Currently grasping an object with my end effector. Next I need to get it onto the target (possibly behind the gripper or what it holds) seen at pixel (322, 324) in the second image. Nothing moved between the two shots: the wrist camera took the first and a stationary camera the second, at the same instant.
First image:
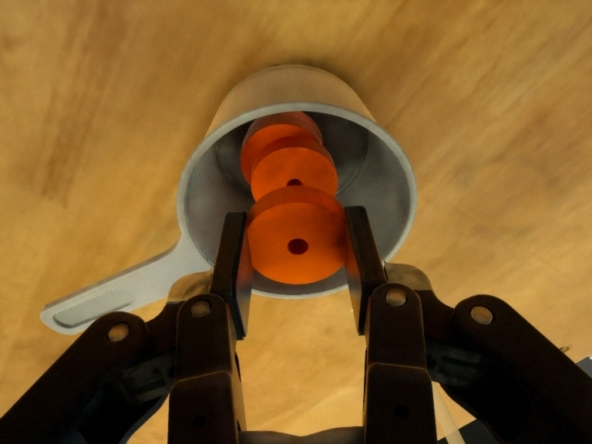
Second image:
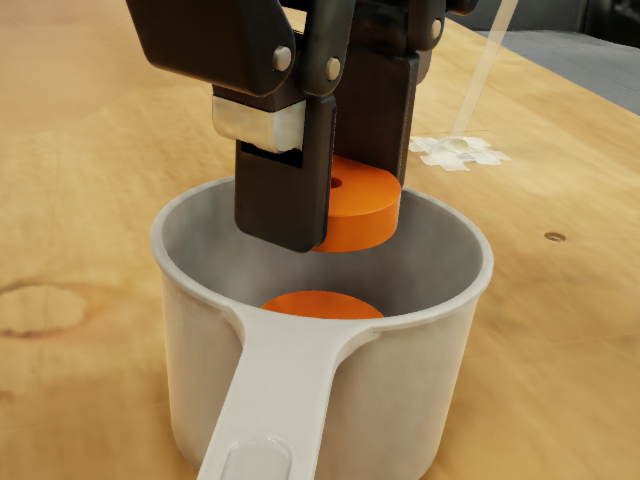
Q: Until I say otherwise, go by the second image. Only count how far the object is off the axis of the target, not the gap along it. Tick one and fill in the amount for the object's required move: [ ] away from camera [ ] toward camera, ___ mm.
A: Toward camera, 1 mm
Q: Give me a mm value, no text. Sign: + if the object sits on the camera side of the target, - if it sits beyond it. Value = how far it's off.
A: -1
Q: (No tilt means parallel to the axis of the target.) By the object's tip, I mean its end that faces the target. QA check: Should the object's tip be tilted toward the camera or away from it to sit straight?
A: The tip should be tilted 2° toward the camera.
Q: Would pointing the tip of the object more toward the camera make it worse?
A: No
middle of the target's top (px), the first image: [294, 186]
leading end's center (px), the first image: [297, 228]
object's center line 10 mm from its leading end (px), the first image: [297, 246]
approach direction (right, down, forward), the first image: [-0.04, -0.60, 0.80]
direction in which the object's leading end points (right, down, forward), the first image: [-0.01, -0.61, 0.79]
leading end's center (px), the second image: [325, 218]
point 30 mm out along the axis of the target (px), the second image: [331, 222]
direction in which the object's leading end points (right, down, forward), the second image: [-0.07, 0.88, 0.47]
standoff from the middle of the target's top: 0.031 m
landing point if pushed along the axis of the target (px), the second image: [315, 322]
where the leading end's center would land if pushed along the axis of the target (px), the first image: [293, 182]
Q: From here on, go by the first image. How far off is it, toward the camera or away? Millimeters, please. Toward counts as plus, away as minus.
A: +2 mm
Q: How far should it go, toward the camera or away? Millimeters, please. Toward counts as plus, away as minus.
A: -2 mm
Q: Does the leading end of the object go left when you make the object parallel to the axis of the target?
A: yes
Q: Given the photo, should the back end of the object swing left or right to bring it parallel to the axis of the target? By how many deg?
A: right, 2°
